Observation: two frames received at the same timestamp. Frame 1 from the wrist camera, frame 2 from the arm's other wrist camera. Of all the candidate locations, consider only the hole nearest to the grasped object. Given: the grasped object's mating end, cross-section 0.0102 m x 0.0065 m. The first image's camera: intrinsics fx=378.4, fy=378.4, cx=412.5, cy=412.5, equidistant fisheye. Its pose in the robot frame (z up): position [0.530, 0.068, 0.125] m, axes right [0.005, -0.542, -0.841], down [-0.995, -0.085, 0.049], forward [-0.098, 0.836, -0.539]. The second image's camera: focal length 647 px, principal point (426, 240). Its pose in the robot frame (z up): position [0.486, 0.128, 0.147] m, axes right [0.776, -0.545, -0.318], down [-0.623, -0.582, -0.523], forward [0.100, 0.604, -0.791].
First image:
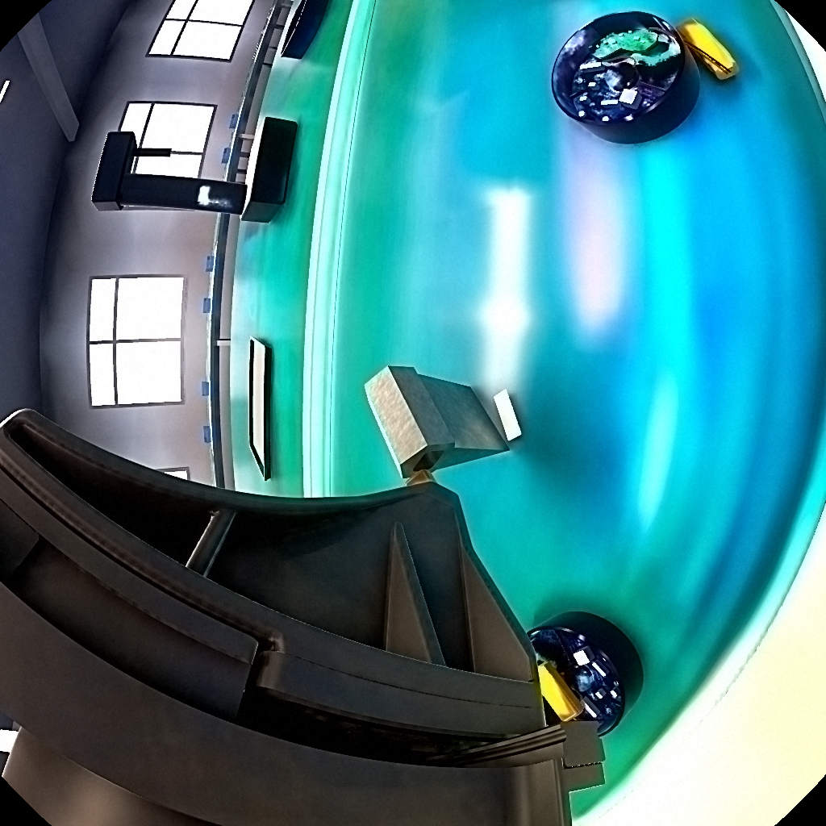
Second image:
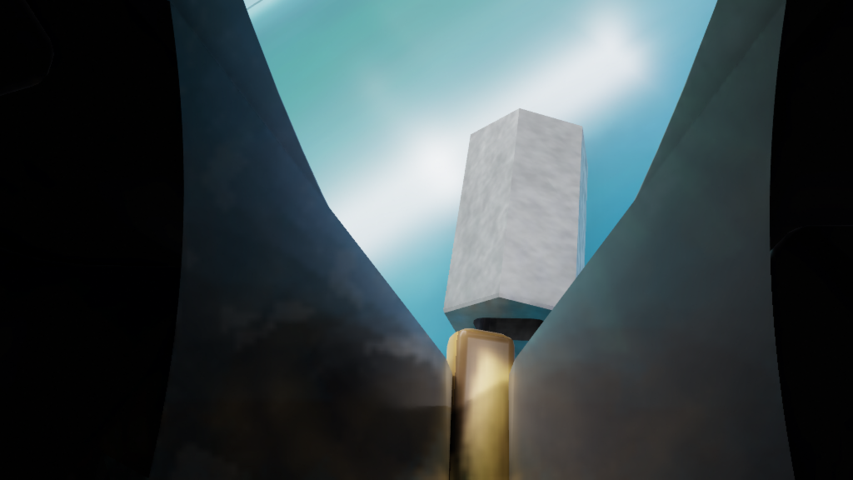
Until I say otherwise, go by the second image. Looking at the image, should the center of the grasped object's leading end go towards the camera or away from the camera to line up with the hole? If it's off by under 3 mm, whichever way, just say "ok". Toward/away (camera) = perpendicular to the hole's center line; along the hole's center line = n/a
Away
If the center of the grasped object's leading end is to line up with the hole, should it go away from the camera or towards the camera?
Away
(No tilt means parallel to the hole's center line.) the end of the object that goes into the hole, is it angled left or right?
left
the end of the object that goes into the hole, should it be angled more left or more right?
right
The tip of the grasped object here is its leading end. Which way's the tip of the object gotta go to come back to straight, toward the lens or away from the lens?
Away
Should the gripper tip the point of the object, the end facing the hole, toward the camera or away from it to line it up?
Away from it
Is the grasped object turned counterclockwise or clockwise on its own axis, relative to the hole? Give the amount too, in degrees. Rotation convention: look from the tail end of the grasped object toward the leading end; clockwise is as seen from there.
35 deg clockwise
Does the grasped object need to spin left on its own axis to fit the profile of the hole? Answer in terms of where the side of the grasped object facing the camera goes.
Yes
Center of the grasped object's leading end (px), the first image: (415, 476)
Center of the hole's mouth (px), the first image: (428, 461)
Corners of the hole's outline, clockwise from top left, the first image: (425, 451), (446, 449), (430, 469), (410, 472)
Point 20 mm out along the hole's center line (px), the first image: (451, 509)
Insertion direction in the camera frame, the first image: [-0.38, -0.76, 0.53]
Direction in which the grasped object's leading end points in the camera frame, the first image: [-0.47, -0.71, 0.53]
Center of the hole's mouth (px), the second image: (513, 329)
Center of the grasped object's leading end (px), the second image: (481, 335)
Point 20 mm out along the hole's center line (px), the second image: (501, 450)
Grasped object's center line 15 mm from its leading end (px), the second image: (478, 430)
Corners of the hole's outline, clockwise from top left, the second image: (469, 317), (547, 318), (555, 341), (481, 339)
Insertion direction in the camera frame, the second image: [0.15, -0.85, 0.50]
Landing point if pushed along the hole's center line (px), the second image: (483, 316)
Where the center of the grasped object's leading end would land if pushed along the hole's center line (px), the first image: (412, 468)
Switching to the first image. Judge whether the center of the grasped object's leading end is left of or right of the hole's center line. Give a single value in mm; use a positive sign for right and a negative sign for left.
-6
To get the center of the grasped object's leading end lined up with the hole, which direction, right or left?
Right
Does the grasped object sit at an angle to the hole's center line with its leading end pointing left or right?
Left
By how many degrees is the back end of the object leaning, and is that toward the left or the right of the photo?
6°, toward the right.
